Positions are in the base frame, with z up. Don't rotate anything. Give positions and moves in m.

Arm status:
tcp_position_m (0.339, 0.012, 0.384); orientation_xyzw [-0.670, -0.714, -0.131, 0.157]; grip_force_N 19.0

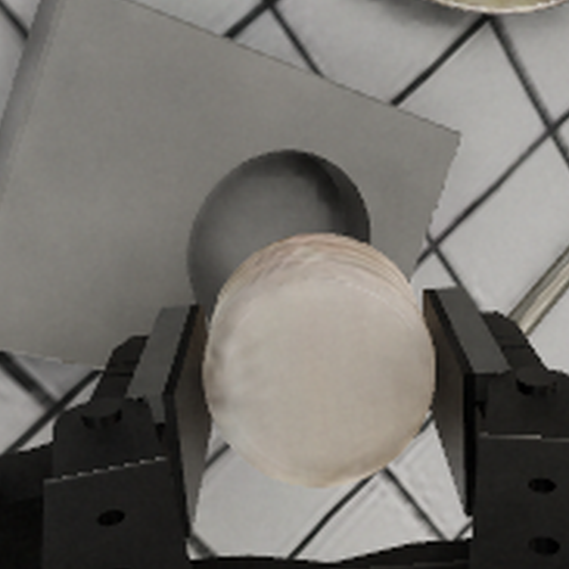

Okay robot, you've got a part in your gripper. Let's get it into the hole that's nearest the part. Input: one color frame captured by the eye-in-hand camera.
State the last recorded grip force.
19.0 N
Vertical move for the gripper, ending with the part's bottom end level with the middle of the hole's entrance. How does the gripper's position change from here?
(0.000, 0.000, -0.031)
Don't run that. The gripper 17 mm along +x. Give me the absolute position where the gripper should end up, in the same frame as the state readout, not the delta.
(0.356, 0.012, 0.384)
